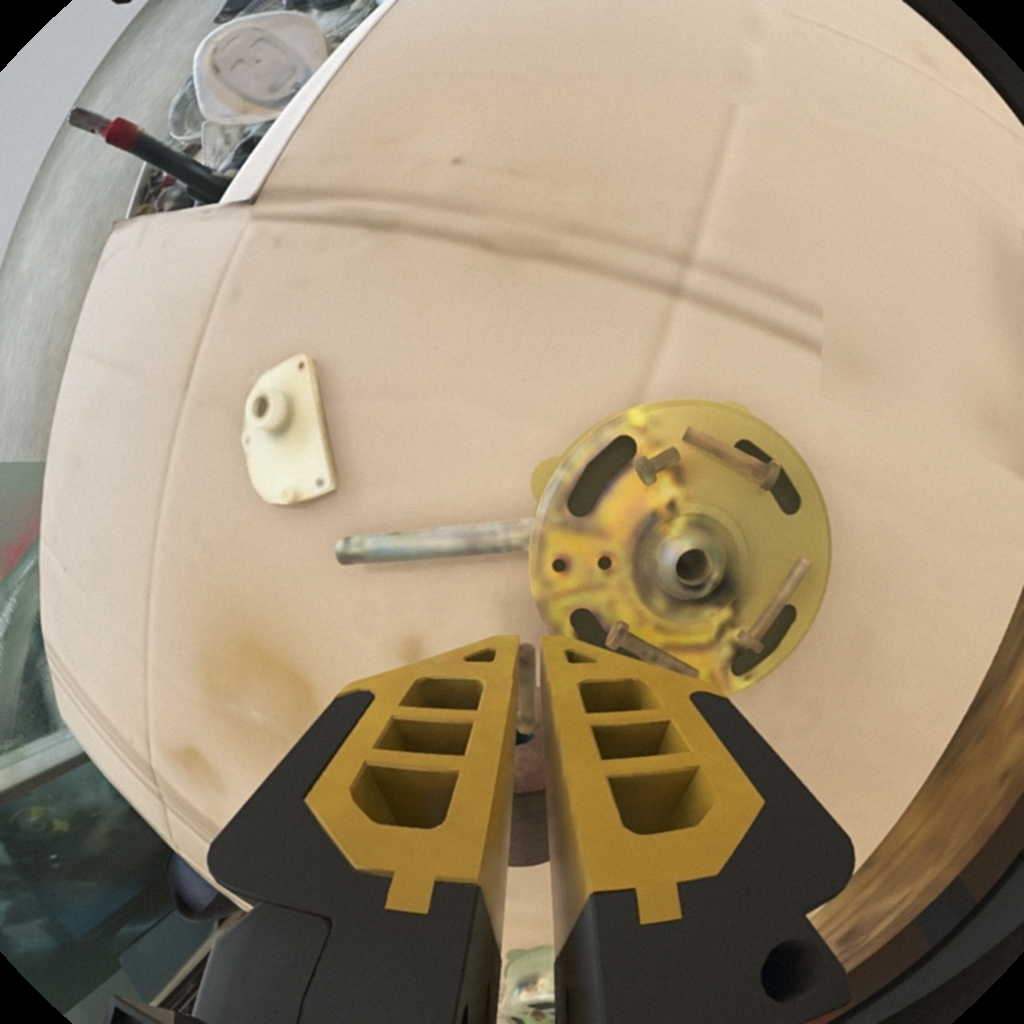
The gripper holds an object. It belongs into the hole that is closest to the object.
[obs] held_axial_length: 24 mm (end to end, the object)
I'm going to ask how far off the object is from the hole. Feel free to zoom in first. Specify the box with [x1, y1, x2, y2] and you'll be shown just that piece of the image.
[460, 620, 650, 810]
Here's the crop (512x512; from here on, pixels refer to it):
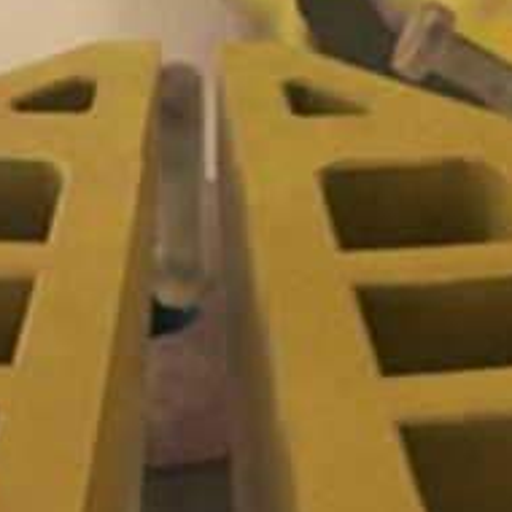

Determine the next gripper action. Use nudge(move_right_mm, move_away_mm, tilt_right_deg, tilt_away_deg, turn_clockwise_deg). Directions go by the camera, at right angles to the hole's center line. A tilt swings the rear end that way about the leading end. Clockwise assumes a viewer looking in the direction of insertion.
nudge(-3.0, 1.8, 1, 6, 0)

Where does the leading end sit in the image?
[186, 280]

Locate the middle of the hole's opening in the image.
[152, 304]

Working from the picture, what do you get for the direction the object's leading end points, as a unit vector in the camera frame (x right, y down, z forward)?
[0.05, 0.91, 0.42]

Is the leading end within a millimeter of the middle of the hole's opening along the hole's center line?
no

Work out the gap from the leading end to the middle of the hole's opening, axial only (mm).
4.9

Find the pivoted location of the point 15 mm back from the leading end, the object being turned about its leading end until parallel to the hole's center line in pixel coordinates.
[184, 148]

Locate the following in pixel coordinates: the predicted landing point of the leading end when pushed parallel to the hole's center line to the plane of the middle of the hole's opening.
[186, 318]
